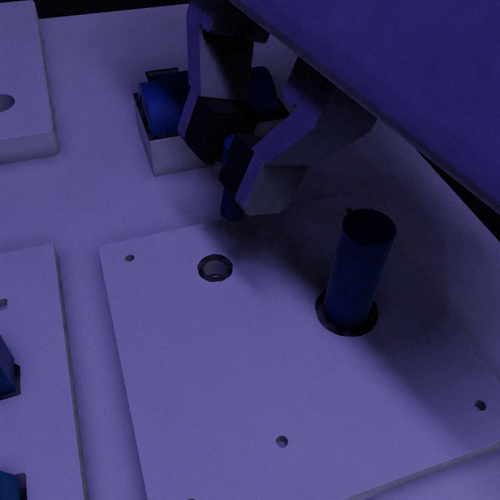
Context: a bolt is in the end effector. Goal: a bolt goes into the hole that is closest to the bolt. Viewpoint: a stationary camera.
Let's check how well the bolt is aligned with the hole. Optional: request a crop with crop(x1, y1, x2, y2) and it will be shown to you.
crop(140, 180, 270, 310)
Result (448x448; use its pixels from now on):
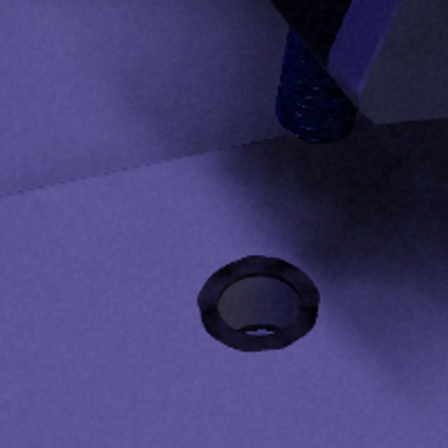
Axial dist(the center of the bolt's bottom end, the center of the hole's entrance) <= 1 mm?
no
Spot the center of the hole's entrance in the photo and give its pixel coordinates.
[259, 303]
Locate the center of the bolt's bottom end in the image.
[314, 118]
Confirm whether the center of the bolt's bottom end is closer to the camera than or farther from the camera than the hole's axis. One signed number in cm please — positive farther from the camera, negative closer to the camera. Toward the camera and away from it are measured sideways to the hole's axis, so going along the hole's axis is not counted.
0.3
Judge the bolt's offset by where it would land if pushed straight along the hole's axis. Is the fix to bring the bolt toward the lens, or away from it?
Toward the lens, 3 mm.
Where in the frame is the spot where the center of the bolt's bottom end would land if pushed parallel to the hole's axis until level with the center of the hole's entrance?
[312, 278]
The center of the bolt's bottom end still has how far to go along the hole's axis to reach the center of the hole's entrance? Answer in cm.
2.4 cm
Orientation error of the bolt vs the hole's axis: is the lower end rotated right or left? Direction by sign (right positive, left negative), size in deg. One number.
-8
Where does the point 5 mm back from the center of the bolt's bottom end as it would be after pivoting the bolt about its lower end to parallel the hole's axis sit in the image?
[314, 80]
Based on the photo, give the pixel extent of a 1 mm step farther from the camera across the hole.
7.1
